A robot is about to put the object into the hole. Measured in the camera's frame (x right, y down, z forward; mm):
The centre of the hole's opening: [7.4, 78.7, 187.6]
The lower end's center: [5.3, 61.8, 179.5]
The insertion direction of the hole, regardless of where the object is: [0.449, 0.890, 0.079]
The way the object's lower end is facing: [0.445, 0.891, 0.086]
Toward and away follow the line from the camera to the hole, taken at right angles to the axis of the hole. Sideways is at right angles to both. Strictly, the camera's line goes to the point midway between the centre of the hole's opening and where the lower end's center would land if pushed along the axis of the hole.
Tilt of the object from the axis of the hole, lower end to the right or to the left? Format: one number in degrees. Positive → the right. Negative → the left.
0

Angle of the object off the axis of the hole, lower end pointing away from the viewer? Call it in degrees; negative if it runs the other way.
0

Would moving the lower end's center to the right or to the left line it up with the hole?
left

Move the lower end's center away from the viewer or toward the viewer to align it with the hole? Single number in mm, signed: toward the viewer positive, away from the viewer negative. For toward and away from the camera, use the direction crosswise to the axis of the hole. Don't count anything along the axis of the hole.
-8
